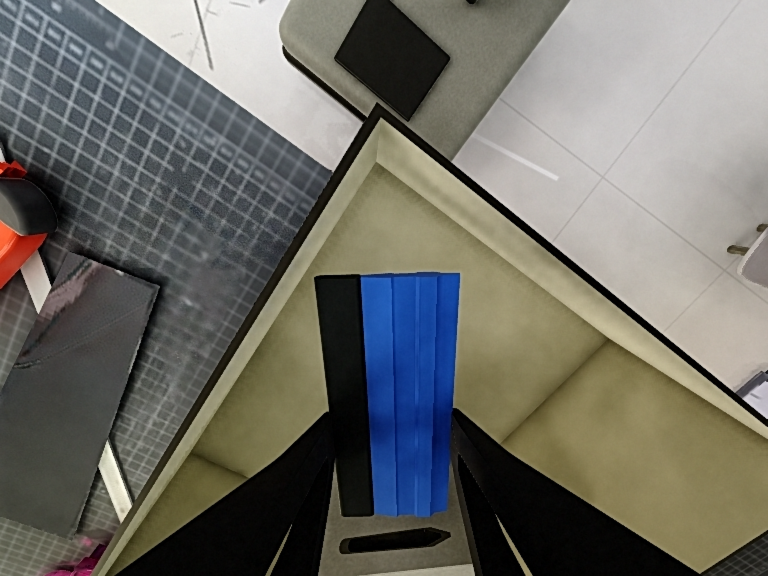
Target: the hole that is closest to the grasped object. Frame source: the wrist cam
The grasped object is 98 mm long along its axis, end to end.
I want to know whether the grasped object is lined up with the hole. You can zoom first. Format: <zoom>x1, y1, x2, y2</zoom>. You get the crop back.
<zoom>160, 146, 590, 576</zoom>
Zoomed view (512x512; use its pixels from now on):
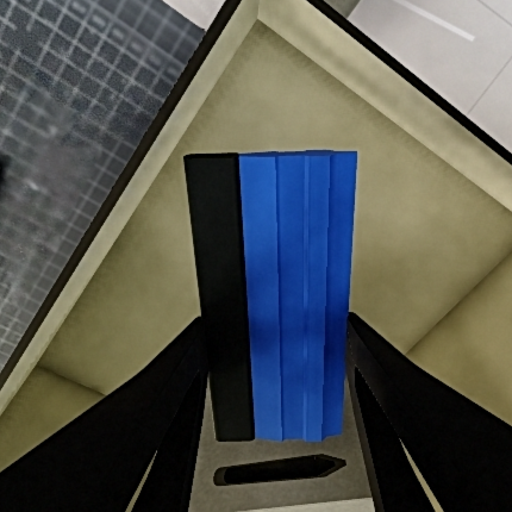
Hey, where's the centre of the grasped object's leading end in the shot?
(277, 433)
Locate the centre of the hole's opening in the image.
(279, 470)
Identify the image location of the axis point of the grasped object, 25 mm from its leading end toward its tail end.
(276, 377)
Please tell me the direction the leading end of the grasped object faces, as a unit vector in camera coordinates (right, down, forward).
[0.03, 0.95, 0.32]
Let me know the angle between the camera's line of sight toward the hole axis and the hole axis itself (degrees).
31
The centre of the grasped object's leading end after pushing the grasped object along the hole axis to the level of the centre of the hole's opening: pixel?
(292, 494)
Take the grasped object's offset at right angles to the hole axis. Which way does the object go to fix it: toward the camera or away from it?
Away from the camera, 9.2 mm.
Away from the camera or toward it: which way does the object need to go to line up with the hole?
away
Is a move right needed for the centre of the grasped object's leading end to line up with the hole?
No
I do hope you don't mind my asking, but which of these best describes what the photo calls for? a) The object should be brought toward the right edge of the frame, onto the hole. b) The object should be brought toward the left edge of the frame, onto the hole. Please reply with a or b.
b
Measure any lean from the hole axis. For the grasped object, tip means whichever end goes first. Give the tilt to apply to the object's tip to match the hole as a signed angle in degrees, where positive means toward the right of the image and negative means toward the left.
+8°
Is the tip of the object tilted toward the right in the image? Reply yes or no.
no
